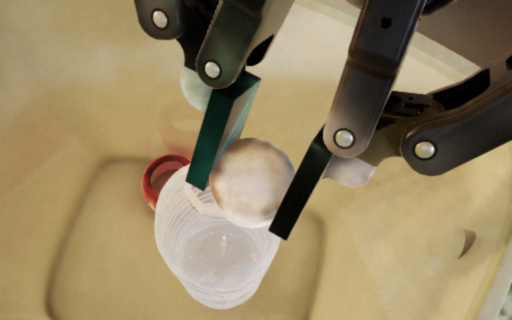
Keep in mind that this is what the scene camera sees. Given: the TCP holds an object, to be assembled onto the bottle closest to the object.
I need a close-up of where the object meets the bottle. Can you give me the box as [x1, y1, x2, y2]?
[160, 60, 420, 320]
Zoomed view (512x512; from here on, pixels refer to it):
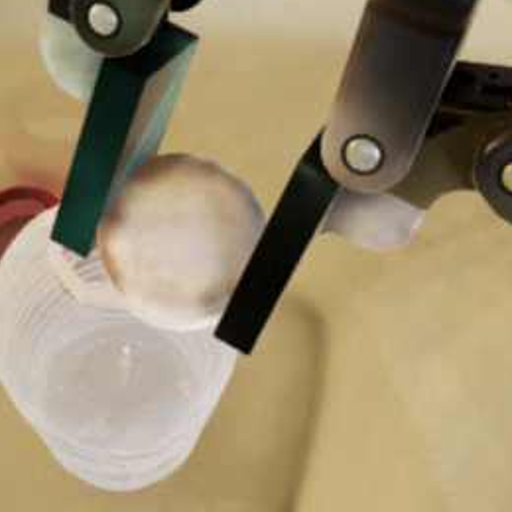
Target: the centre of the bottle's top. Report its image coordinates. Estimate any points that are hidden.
(109, 234)
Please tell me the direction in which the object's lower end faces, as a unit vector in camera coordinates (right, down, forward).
[-0.02, 0.35, 0.94]
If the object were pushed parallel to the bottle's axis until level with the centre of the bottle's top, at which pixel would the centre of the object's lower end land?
(180, 260)
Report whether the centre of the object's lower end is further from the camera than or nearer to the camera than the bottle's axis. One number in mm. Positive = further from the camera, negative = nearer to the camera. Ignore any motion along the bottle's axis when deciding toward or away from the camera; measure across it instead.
-4.4
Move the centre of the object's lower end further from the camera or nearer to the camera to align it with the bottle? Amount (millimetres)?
4.4 mm further
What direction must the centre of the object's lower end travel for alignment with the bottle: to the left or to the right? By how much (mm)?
13.1 mm left
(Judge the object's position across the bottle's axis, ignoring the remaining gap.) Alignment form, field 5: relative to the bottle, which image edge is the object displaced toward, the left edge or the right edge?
Right edge
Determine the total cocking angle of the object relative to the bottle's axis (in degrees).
4
